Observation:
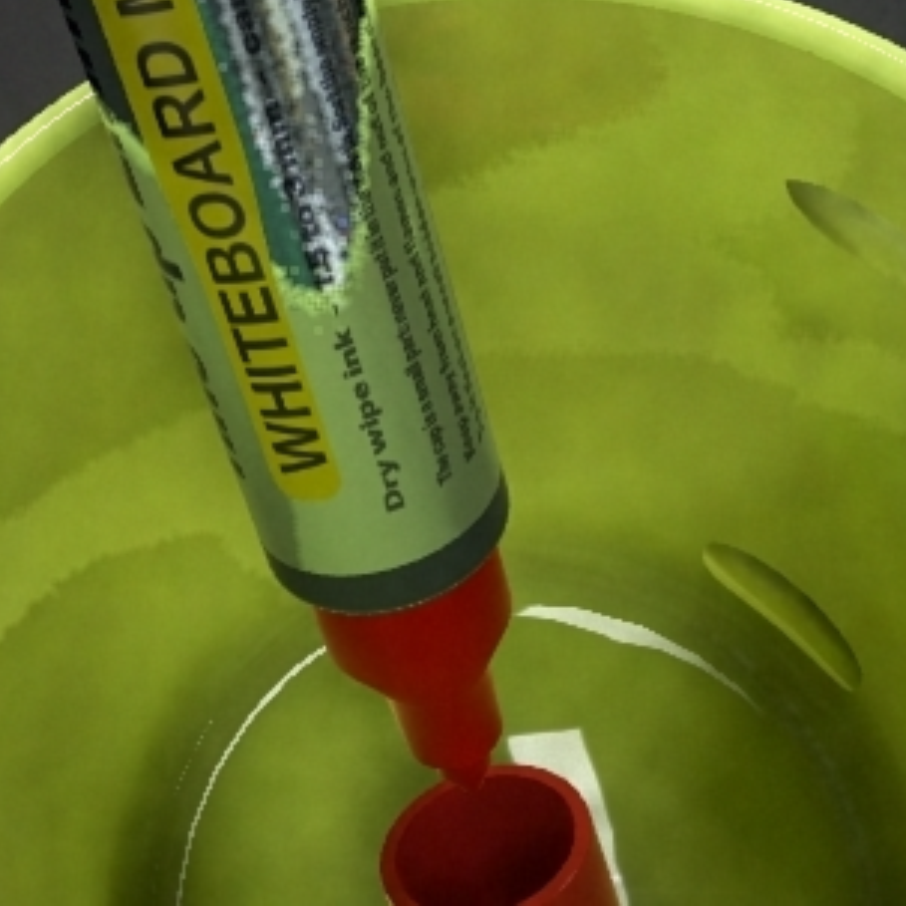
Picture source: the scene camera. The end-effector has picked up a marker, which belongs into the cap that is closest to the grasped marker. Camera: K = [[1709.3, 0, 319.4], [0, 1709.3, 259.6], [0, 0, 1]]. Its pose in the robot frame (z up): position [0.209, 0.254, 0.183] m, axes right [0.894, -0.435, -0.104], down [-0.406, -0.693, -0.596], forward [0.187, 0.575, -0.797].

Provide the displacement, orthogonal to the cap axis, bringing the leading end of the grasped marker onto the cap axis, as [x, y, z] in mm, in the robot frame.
[-0.5, 1.4, -0.8]
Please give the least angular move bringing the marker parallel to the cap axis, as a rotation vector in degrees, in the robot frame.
[-6, -1, 0]
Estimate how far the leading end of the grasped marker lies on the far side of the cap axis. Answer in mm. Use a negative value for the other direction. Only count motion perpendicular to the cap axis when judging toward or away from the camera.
-1.5
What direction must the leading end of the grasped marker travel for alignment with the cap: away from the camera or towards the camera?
away
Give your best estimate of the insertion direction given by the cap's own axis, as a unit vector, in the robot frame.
[0.00, -0.52, -0.86]
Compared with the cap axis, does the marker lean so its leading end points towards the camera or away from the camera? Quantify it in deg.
6° away
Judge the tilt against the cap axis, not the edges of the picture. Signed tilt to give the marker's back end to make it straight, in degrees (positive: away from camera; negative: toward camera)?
+6°
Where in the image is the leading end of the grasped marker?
(472, 787)
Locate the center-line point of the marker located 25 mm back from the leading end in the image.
(395, 548)
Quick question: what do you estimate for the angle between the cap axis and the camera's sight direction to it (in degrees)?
48
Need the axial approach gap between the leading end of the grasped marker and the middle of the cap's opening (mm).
6.8
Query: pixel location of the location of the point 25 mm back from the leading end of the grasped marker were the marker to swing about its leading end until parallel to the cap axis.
(377, 531)
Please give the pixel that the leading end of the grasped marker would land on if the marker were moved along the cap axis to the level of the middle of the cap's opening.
(496, 850)
